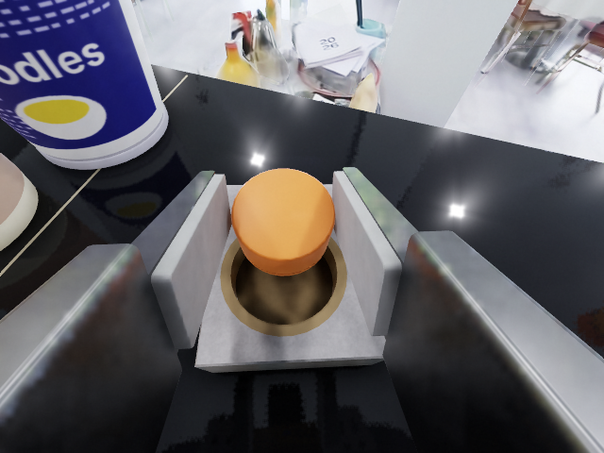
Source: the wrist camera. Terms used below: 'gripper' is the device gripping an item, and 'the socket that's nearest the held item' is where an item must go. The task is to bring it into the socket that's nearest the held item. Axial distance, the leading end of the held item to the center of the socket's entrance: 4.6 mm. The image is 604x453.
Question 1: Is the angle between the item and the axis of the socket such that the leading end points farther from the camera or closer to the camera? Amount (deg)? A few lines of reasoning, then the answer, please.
If it were straight, the item would be seen about 31° from end-on
It's seen about 22° from end-on
Its top leans 31 - 22 = 9° closer to the camera, so its leading end points farther from the camera
So: farther, 9°
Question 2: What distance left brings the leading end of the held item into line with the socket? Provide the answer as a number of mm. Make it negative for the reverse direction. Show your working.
Leading end at [284, 232], socket at [284, 269]
Gap along the axis ≈ 4.6 mm
Pushed straight in, it lands at [284, 238]
Its miss has a component of 0.4 px right
Scale that way ≈ 2.75 px/mm
Offset = 0.4 / 2.75 = 0.1 mm
So: +0.1
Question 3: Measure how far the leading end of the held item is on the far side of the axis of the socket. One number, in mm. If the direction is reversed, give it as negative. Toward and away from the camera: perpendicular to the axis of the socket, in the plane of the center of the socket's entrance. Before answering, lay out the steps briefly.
Leading end at [284, 232], socket at [284, 269]
Gap along the axis ≈ 4.6 mm
Pushed straight in, it lands at [284, 238]
Its miss has a component of 31.3 px farther from the camera
Scale that way ≈ 2.47 px/mm
Offset = 31.3 / 2.47 = 12.7 mm
So: +12.7
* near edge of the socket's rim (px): [285, 324]
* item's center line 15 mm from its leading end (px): [283, 213]
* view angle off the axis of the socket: 23°
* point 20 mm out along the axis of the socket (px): [284, 242]
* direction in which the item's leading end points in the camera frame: [-0.05, 0.40, 0.92]
